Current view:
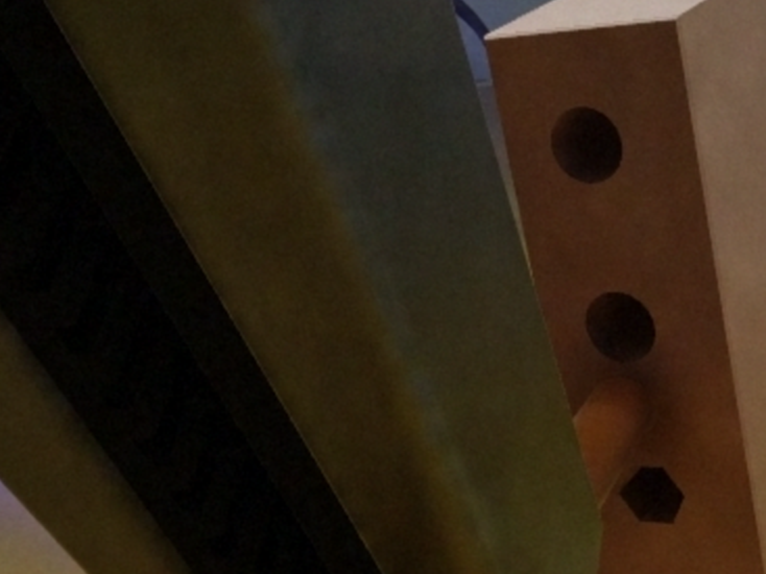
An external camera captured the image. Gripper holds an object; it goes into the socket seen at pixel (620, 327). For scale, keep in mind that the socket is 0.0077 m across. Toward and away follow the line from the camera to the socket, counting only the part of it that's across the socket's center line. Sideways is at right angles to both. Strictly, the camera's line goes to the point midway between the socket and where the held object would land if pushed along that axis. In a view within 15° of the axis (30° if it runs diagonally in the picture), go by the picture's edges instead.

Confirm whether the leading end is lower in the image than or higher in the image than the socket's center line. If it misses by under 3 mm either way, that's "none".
Lower
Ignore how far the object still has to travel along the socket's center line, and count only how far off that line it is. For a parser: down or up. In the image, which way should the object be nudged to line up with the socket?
up
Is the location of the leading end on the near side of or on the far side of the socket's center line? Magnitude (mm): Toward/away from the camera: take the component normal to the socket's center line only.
Far side, 5.4 mm
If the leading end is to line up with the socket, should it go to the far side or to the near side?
Near side
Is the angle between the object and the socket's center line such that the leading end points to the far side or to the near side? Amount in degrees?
Far side, 14°
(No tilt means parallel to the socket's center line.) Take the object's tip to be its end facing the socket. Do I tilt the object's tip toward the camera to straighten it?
Yes.
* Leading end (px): (622,405)
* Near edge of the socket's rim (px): (643,304)
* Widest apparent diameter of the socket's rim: 76 px
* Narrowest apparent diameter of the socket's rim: 63 px
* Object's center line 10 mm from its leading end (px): (601,437)
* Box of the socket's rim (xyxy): [585, 291, 655, 362]
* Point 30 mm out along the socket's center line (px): (477,460)
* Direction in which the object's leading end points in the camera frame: [0.26, -0.31, 0.92]
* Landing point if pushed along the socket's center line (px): (628,398)
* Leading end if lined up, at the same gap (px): (613,333)
